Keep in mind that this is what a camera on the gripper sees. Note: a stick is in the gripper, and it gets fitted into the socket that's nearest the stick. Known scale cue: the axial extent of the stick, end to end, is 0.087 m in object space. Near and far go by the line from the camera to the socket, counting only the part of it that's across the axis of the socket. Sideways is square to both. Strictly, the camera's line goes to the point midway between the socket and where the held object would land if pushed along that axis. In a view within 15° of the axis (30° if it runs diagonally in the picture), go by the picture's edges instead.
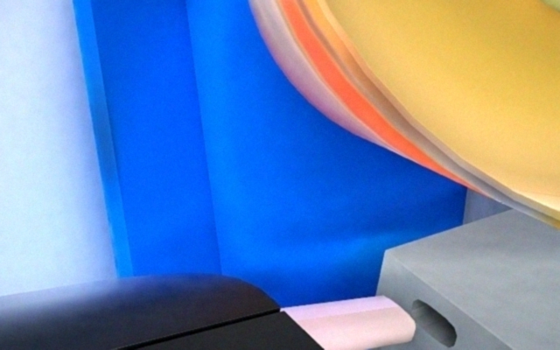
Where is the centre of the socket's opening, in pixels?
(433, 322)
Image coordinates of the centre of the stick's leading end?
(400, 317)
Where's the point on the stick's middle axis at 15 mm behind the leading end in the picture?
(343, 326)
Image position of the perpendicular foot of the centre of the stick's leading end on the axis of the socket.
(406, 334)
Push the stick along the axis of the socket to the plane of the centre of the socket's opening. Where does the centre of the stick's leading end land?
(427, 306)
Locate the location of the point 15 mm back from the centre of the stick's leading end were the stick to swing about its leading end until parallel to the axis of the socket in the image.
(345, 340)
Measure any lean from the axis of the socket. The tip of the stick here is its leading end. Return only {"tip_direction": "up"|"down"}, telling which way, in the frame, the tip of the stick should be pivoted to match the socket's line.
{"tip_direction": "up"}
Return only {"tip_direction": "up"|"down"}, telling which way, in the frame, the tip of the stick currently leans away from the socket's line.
{"tip_direction": "down"}
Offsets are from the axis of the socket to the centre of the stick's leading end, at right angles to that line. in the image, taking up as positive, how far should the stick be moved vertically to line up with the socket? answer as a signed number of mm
-4 mm
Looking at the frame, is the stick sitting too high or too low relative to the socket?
Too high
